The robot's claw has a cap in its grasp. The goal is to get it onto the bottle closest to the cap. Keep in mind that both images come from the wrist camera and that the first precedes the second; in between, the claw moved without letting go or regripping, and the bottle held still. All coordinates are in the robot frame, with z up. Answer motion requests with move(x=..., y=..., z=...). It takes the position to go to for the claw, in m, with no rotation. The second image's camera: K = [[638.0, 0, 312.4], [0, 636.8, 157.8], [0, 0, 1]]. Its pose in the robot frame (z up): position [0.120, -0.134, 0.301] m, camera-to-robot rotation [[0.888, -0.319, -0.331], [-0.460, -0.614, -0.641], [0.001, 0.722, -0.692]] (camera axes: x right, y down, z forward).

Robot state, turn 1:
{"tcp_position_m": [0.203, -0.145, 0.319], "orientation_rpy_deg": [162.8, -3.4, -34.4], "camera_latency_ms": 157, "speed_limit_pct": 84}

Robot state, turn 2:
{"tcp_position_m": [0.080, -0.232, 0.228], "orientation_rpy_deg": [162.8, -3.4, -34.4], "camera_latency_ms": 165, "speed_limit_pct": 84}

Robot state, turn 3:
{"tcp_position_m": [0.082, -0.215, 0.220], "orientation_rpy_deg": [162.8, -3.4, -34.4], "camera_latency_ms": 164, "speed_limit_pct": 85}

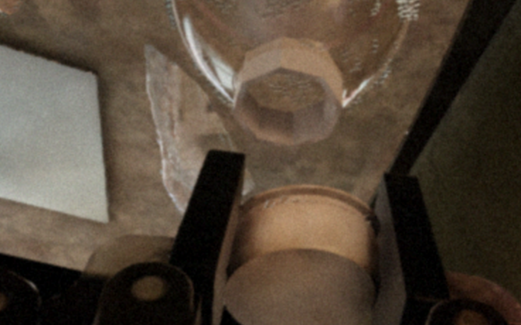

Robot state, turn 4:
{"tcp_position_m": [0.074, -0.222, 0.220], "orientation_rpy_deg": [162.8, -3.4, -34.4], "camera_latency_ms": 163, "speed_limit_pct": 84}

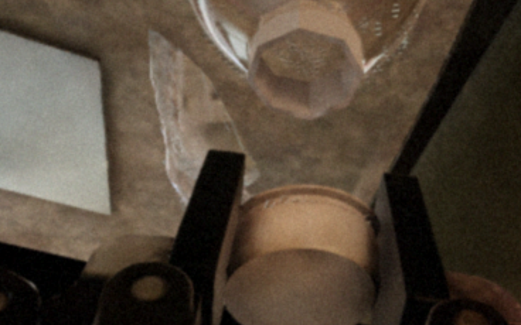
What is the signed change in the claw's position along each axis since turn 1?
[-0.129, -0.077, -0.099]

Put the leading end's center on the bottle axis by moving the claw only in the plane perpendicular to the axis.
move(x=0.080, y=-0.210, z=0.220)
